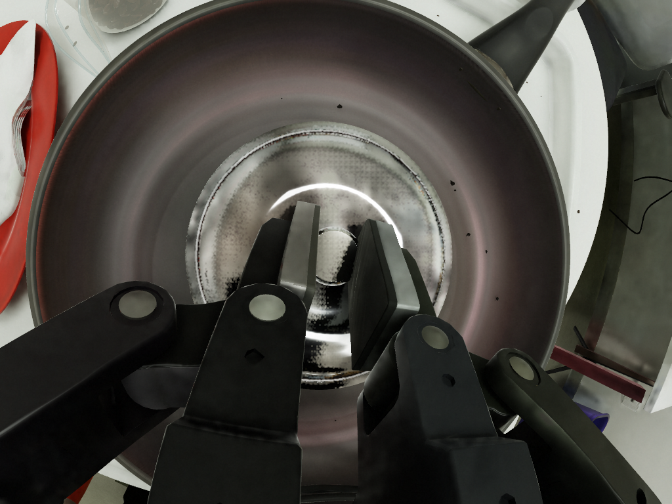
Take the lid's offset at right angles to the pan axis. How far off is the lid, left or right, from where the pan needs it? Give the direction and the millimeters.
2.6 mm left
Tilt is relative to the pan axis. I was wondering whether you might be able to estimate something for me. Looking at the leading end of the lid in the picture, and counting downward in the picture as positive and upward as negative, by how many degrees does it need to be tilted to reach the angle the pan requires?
-6°
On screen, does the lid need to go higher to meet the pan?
No
